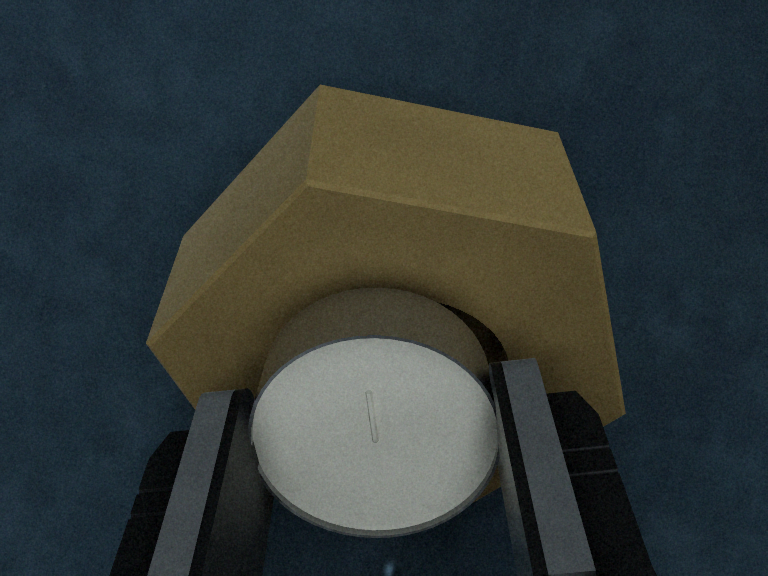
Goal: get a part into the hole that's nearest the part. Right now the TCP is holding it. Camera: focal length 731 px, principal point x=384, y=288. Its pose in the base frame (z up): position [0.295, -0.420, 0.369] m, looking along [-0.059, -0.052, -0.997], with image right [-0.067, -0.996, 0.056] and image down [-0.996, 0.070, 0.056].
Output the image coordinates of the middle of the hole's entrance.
x=397, y=382

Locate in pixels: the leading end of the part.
x=376, y=387

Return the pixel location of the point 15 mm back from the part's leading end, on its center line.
x=374, y=444

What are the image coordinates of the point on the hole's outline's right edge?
x=509, y=381

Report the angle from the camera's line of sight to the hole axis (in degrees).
48°

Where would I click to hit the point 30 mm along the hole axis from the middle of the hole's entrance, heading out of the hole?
x=400, y=532

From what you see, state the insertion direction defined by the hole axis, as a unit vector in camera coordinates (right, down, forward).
[0.00, -0.65, 0.76]

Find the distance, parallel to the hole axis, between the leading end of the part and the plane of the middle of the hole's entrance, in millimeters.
6.5 mm

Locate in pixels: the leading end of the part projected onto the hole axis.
x=397, y=410

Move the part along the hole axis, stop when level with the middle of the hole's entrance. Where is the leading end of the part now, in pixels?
x=376, y=359

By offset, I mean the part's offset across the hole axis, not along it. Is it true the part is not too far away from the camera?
Yes

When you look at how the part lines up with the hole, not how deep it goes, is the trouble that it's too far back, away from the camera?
No

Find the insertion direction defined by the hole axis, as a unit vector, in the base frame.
[0.60, -0.08, -0.80]

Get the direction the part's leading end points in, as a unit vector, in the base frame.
[0.40, -0.09, -0.91]

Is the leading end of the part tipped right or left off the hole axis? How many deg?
Right, 1°

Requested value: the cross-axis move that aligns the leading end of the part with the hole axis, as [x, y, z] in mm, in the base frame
[-5.0, -3.4, -3.4]

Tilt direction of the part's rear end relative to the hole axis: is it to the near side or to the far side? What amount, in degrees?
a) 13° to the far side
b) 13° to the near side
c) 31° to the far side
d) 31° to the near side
b
